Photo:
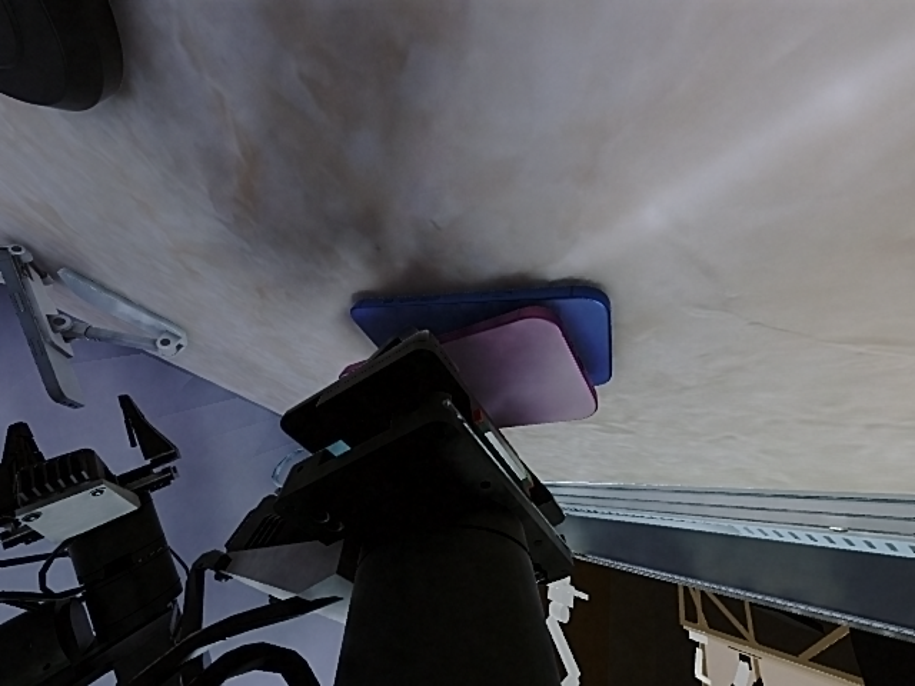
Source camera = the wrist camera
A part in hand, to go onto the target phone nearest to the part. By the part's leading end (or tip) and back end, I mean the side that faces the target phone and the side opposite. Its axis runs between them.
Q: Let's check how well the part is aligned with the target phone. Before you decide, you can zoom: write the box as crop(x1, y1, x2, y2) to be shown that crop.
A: crop(360, 140, 790, 570)
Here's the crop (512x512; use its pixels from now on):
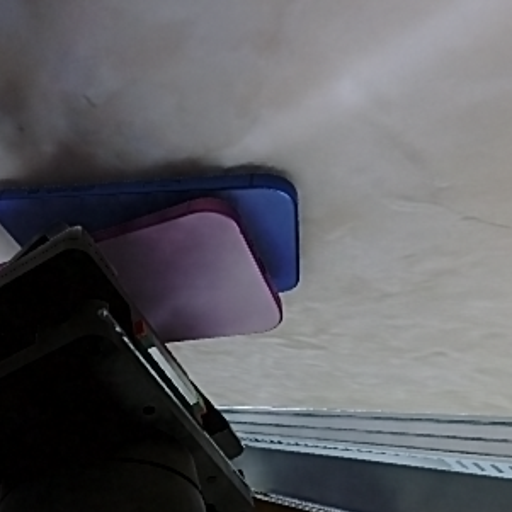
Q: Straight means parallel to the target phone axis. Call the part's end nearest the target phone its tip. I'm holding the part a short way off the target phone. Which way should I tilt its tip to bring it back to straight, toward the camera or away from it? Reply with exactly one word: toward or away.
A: toward
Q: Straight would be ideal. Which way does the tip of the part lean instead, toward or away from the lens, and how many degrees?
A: Away from the lens, 12.8°
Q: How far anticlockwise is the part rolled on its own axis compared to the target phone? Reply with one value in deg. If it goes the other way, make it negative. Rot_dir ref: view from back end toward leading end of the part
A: 14.7
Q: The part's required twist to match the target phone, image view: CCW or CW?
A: CW
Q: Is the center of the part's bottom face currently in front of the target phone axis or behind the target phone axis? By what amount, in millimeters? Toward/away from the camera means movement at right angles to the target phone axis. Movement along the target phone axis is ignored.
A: 16.7 mm behind
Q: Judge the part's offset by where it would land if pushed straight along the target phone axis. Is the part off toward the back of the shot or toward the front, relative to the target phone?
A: Toward the back
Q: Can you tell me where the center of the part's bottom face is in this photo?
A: (111, 290)
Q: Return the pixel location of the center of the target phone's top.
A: (129, 245)
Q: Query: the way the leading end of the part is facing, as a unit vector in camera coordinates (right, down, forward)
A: [0.27, -0.65, 0.71]
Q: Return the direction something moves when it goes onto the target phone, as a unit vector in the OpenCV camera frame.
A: [0.30, -0.79, 0.54]
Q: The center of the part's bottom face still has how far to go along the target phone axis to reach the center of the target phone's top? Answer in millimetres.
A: 18.1 mm
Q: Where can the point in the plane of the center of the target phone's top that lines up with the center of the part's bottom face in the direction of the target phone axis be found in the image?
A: (122, 261)
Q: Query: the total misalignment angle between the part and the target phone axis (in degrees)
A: 12.8
